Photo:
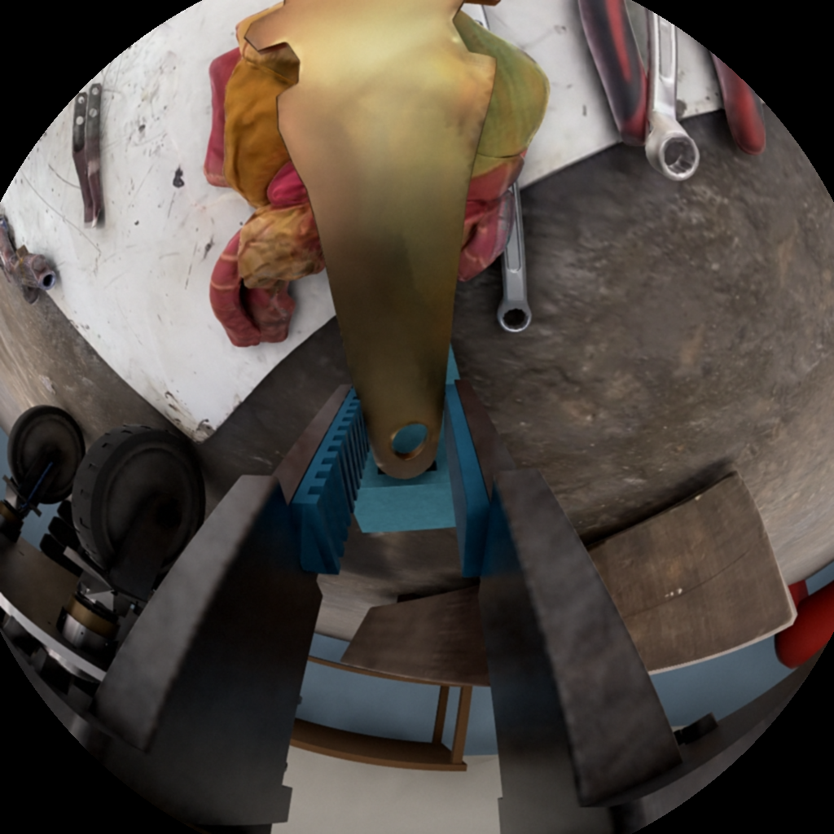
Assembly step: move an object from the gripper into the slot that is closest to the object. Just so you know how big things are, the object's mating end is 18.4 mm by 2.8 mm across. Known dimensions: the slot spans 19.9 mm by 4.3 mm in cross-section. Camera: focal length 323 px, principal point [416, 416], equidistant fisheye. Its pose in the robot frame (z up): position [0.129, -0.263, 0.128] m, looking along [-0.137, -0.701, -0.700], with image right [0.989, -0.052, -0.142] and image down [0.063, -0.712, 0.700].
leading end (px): [407, 475]
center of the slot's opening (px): [407, 467]
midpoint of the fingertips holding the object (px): [404, 412]
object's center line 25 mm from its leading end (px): [401, 420]
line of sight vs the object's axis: 35 degrees
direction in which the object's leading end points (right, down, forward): [0.04, 0.71, 0.70]
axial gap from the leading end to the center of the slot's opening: 2.6 mm
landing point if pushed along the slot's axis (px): [407, 480]

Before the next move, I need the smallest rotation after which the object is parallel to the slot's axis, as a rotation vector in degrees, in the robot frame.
[0, 0, 1]

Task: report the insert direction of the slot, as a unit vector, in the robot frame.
[0.00, -1.00, 0.00]

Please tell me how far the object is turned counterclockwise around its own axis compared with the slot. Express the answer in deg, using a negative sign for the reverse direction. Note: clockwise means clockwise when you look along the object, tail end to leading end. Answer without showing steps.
+6

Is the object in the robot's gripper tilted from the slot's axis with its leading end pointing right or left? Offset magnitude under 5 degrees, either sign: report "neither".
neither

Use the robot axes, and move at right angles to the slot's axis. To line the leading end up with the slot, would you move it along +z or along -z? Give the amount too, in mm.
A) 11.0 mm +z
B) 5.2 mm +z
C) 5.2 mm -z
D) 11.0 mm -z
C

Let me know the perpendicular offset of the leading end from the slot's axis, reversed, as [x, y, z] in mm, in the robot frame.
[-1.1, 0.0, -5.2]

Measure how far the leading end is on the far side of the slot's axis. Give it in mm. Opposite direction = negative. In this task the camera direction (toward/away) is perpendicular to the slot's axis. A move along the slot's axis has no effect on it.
-5.3

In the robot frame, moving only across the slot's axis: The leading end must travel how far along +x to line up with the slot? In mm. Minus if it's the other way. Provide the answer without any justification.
-1.1
